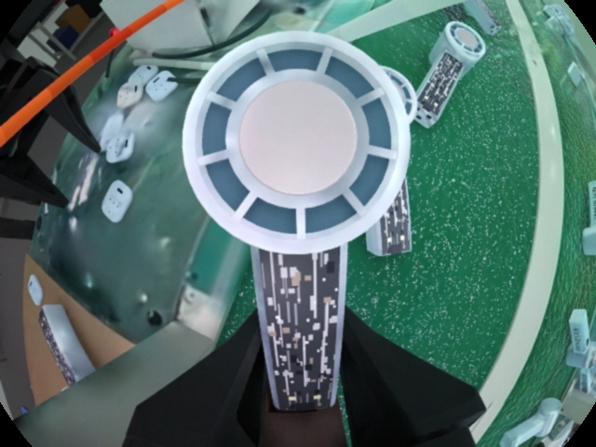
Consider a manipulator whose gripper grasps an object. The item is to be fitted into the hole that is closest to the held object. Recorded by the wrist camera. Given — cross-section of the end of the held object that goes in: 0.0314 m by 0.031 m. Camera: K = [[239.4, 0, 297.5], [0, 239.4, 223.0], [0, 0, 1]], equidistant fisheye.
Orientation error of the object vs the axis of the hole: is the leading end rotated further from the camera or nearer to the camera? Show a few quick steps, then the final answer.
If it were straight, the object would be seen about 38° from end-on
It's seen about 37° from end-on
Its tail end leans 38 - 37 = 1° nearer to the camera, so its leading end points further from the camera
=> Further
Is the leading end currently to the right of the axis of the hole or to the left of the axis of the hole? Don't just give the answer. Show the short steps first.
Leading end at [303, 387], hole at [291, 390]
Gap along the axis ≈ 4.5 mm
Pushed straight in, it lands at [303, 392]
Its miss has a component of 12.2 px to the right
Scale that way ≈ 1.84 px/mm
Offset = 12.2 / 1.84 = 6.6 mm
=> Right
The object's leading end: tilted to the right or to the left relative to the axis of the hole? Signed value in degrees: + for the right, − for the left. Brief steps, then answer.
Leading end at [303, 387]
50 mm back along its center line: [301, 316]
If it were straight, that would be at [304, 314]
The difference has a component of 3.1 px to the left
At about 2.4 px/mm, that's 3.1 / 2.4 = 1.3 mm
Its tail end leans asin(1.3 / 50) = 1° that way, so its leading end points to the right
=> 1
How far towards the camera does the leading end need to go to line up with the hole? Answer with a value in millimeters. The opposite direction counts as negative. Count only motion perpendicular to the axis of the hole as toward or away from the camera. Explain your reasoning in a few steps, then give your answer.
Leading end at [303, 387], hole at [291, 390]
Gap along the axis ≈ 4.5 mm
Pushed straight in, it lands at [303, 392]
Its miss has a component of 2.4 px nearer to the camera
Scale that way ≈ 1.34 px/mm
Offset = 2.4 / 1.34 = 1.8 mm
=> -1.8
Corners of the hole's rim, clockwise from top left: [263, 369], [318, 368], [324, 411], [259, 412]
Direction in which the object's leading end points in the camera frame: [0.03, 0.97, 0.24]
